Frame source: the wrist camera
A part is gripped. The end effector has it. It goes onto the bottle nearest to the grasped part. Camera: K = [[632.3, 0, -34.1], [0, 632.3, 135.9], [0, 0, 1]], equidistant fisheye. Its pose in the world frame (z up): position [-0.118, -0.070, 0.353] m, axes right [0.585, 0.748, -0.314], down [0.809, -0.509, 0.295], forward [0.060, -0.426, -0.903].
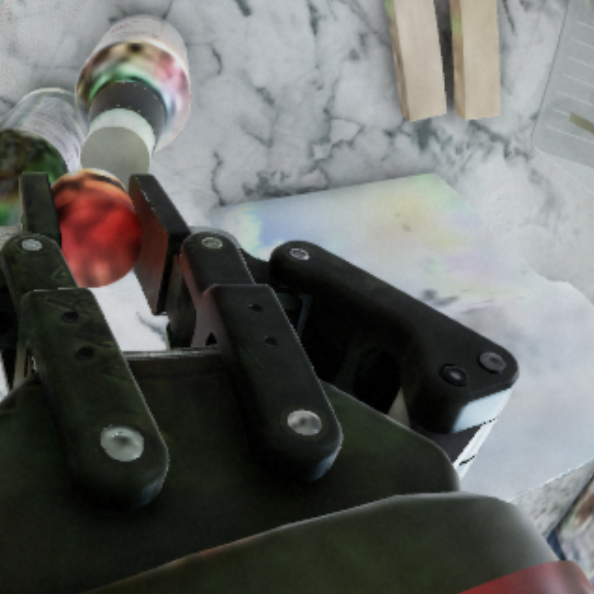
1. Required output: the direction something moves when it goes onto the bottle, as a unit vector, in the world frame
[0.00, 0.00, -1.00]
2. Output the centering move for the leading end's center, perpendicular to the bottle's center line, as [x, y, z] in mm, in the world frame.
[-2.6, 8.8, 0.0]
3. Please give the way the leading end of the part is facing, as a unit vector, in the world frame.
[-0.18, -0.23, -0.96]
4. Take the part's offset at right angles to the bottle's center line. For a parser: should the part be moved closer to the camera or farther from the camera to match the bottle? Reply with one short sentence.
It should be moved closer to the camera.
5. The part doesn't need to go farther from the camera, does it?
No, it doesn't.
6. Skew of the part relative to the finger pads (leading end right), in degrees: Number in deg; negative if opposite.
0.7
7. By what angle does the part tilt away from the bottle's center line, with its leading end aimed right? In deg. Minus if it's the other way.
-16.6
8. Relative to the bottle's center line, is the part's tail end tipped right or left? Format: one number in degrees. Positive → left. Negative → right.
-16.6
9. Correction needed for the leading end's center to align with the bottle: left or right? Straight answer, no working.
Right
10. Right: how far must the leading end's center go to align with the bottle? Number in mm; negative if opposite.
4
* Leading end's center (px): (85, 210)
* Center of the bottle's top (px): (115, 160)
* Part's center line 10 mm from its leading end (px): (90, 227)
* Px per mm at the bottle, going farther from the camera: 3.2
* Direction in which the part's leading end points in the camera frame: [0.02, -0.31, 0.95]
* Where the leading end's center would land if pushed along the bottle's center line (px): (95, 181)
